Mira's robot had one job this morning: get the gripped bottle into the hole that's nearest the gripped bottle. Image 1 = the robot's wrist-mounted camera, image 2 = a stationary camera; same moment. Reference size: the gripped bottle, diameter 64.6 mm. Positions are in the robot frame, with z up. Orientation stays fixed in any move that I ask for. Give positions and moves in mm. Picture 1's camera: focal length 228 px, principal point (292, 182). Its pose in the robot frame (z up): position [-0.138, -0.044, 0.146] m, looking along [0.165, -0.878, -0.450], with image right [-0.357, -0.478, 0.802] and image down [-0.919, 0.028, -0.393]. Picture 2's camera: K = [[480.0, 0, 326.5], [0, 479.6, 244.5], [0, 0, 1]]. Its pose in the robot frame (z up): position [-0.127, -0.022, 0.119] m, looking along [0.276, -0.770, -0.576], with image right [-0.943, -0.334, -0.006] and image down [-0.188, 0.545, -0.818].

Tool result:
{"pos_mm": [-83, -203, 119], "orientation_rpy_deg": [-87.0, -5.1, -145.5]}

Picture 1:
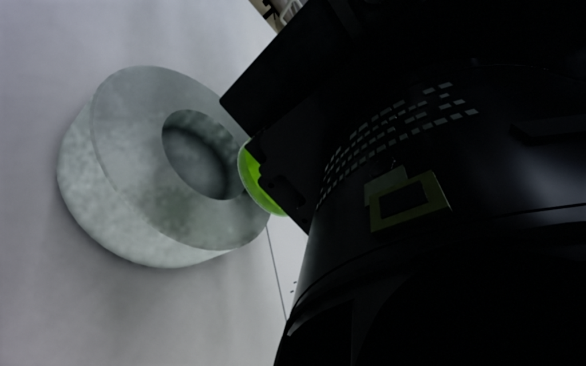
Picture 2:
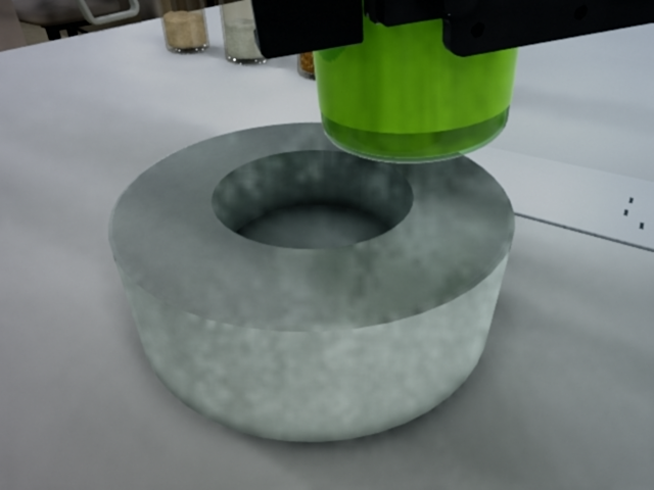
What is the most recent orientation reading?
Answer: [-87.0, -5.1, -145.5]
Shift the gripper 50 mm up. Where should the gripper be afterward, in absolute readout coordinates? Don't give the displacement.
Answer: [-83, -203, 169]
